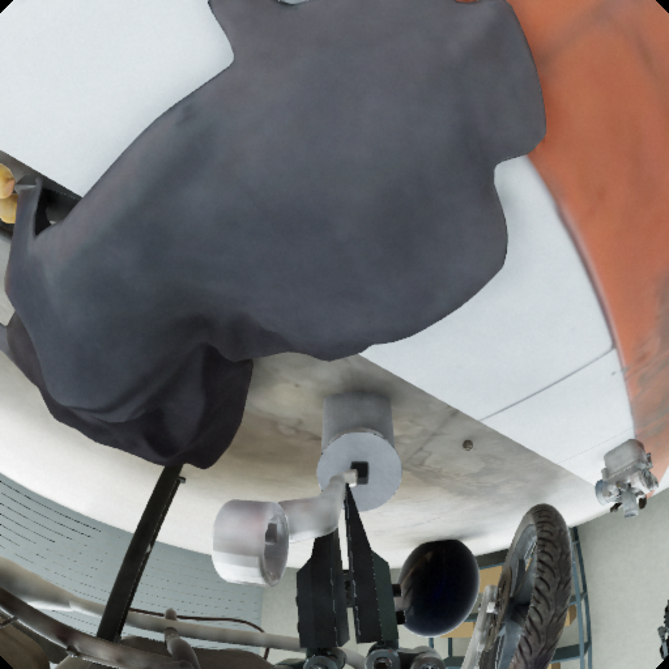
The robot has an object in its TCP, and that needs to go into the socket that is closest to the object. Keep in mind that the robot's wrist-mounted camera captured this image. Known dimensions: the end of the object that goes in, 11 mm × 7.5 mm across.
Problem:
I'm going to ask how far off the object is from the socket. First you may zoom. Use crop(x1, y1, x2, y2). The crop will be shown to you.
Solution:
crop(270, 420, 410, 560)
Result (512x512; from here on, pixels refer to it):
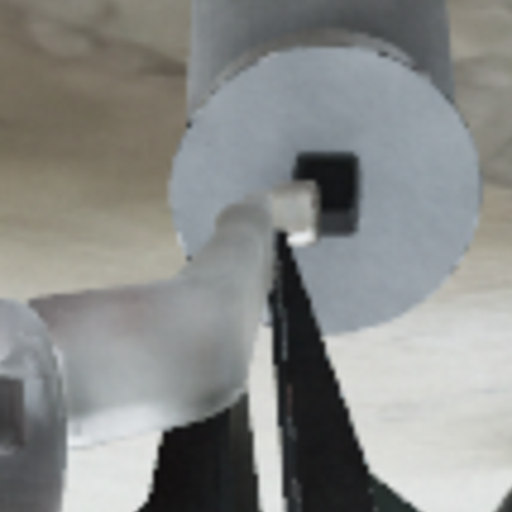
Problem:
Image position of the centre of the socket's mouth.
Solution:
(326, 194)
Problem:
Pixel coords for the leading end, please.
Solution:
(298, 211)
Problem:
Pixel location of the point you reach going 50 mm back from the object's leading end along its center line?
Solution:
(296, 234)
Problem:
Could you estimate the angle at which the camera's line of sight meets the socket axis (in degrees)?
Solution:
14 deg
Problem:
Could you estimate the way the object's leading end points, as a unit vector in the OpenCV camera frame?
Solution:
[0.06, 0.38, 0.92]
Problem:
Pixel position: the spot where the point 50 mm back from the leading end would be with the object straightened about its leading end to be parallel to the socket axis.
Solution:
(299, 304)
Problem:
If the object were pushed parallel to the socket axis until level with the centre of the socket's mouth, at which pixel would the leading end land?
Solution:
(298, 209)
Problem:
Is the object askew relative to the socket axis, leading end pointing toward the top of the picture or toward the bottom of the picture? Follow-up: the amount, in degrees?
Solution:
down, 11 deg
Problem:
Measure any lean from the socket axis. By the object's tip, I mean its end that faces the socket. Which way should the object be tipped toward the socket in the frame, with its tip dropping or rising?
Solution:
rising
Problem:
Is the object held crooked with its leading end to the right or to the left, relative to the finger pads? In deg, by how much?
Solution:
left, 3 deg
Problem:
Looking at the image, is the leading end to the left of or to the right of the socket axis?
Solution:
left
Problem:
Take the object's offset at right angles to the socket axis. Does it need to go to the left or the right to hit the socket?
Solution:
right
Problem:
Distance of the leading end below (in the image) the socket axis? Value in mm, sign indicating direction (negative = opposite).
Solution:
+2.5
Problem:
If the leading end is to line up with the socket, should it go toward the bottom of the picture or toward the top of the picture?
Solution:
up
